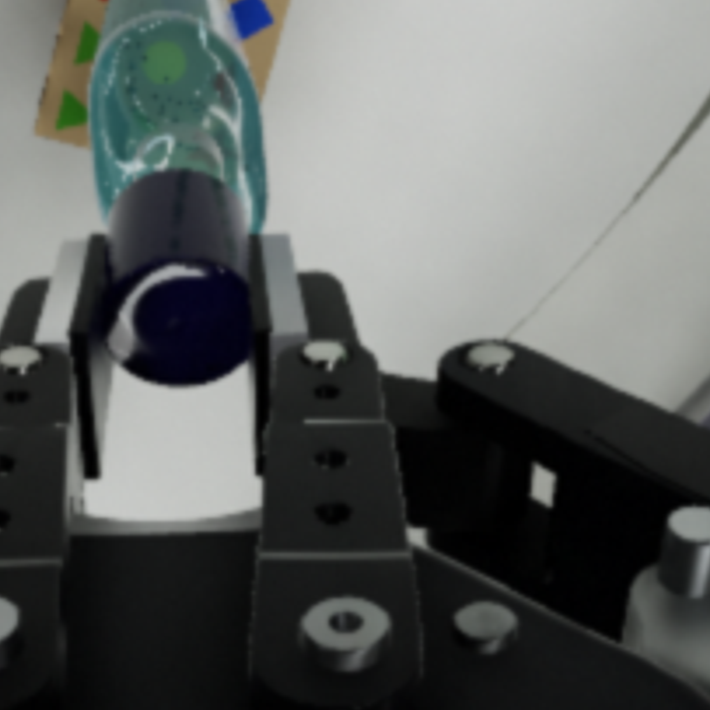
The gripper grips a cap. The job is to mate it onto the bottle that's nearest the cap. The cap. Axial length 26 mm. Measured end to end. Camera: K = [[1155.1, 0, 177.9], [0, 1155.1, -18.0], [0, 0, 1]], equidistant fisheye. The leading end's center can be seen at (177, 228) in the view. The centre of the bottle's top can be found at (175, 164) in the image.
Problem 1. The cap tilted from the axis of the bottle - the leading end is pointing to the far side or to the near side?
near side
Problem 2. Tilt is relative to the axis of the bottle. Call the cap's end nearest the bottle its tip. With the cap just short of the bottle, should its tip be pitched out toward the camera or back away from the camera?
Back away from the camera
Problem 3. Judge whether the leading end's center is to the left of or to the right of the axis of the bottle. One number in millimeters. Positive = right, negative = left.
-0.4
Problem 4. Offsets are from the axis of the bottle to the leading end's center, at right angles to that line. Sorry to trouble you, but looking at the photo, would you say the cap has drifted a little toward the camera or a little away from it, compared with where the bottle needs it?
away
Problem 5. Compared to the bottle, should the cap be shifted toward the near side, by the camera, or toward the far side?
Toward the near side, 5.0 mm.
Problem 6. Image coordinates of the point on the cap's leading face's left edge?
(106, 232)
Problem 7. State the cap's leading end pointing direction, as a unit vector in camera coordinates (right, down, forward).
[-0.02, -0.34, 0.94]
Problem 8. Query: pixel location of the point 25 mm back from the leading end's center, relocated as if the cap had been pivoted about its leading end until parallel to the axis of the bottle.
(181, 297)
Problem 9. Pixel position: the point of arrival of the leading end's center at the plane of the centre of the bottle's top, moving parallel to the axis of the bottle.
(175, 191)
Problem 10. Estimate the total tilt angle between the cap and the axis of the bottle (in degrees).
9°
